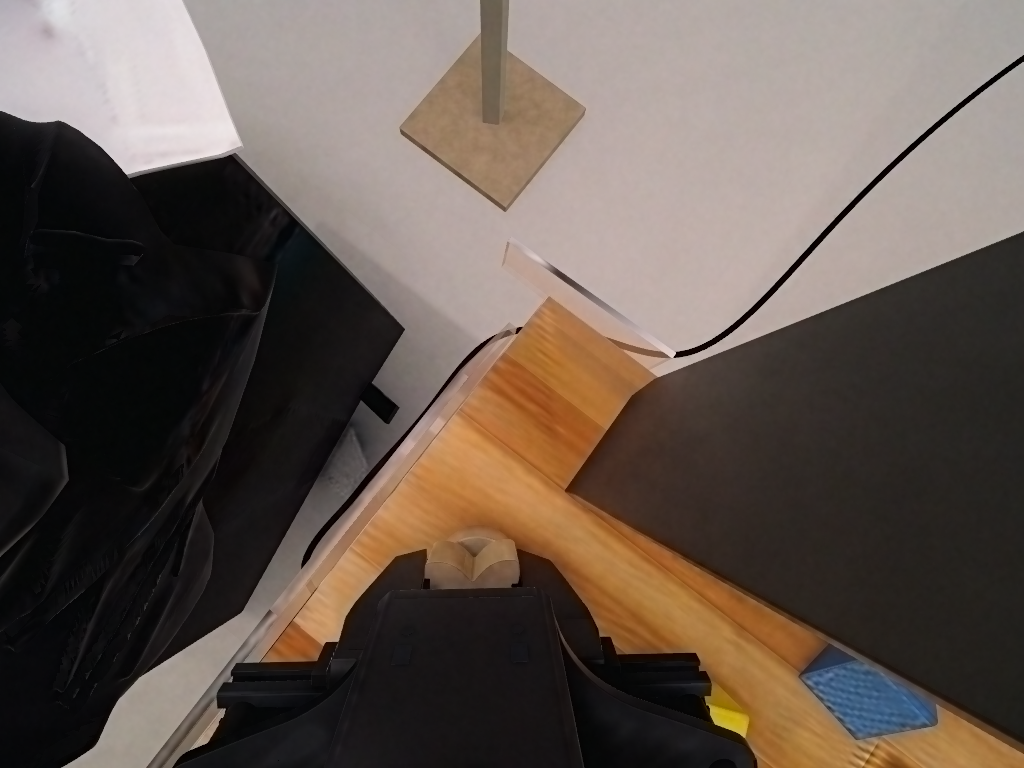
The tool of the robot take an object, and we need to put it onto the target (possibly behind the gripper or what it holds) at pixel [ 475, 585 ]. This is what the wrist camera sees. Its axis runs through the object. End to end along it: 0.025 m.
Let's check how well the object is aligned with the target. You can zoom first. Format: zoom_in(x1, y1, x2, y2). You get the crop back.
zoom_in(350, 480, 550, 680)
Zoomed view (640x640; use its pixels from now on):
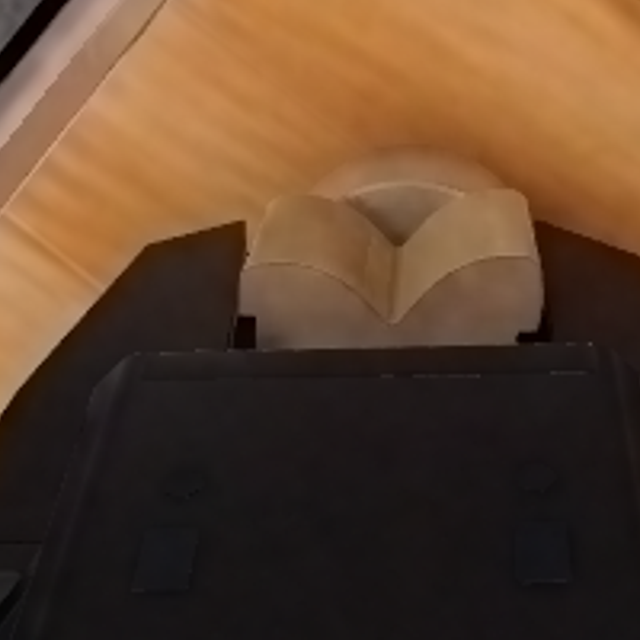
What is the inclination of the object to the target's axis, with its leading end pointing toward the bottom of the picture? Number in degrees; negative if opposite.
-4
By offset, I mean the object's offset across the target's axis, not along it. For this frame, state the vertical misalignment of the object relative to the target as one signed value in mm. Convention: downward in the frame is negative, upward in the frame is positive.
+1.9 mm
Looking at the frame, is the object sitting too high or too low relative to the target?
Too high
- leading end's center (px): (399, 324)
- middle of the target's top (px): (403, 336)
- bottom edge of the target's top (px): (401, 497)
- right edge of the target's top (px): (556, 335)
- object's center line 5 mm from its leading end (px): (398, 340)
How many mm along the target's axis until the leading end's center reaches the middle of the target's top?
Can't tell exactly from nearly end-on: probably 0 to 14 mm. A look from the side would settle it.
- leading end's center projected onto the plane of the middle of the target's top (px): (400, 316)
